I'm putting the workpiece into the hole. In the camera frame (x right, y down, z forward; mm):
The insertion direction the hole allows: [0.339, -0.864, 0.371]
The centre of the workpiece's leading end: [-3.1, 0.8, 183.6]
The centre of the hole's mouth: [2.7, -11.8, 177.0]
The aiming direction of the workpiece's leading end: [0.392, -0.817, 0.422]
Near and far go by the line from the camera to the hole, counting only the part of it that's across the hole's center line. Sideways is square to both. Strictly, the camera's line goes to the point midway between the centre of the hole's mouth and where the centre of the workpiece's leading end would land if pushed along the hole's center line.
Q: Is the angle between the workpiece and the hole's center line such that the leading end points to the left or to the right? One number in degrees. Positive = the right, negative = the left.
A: 4

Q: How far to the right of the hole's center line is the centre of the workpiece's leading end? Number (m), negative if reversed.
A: -0.001

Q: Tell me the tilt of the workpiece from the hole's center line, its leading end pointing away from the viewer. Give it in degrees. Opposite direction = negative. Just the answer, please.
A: 3

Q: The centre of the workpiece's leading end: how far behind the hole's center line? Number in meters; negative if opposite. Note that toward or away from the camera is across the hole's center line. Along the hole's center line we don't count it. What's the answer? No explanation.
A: 0.011
